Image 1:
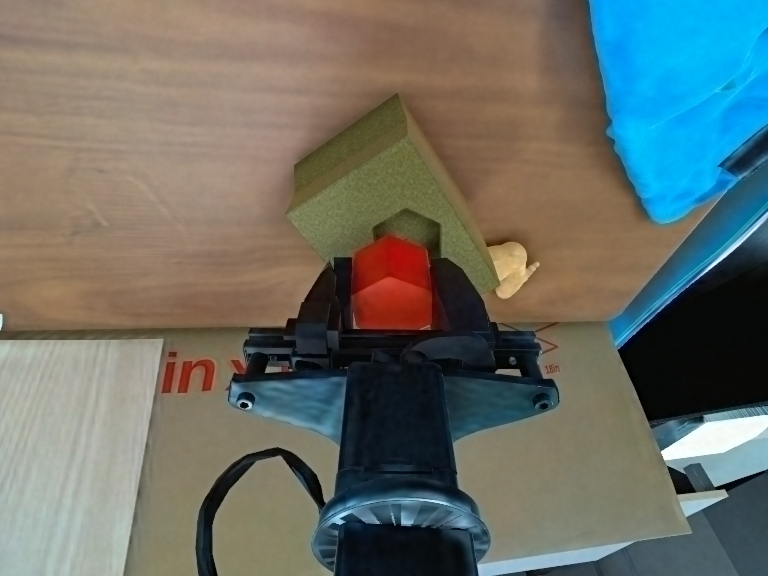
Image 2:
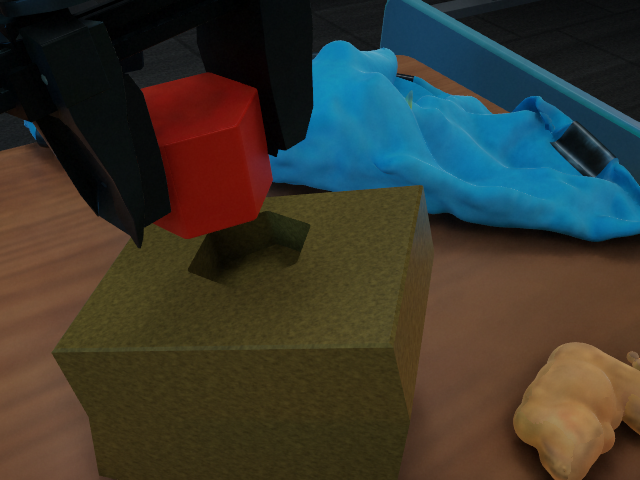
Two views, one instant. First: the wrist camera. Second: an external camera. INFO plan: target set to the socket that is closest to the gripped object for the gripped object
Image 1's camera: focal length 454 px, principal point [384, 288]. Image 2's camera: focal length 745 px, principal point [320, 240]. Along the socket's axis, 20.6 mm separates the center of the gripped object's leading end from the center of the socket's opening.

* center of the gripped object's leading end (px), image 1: [391, 266]
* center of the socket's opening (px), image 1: [407, 243]
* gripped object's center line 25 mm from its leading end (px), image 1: [392, 308]
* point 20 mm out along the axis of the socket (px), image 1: [408, 265]
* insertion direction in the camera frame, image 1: [0.03, -0.57, 0.82]
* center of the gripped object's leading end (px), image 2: [207, 198]
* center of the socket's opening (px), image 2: [249, 247]
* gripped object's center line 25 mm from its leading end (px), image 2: [186, 111]
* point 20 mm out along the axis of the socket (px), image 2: [228, 185]
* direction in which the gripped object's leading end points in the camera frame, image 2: [0.10, 0.78, 0.62]
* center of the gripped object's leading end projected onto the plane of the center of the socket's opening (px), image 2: [230, 261]
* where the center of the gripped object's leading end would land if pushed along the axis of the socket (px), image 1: [392, 243]
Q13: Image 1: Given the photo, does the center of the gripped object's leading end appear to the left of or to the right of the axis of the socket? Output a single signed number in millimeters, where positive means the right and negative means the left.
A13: -7.2
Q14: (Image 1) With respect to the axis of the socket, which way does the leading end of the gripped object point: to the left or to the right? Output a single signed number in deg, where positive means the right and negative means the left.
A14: -2
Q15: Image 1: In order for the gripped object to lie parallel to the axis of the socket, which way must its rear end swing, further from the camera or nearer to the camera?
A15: nearer
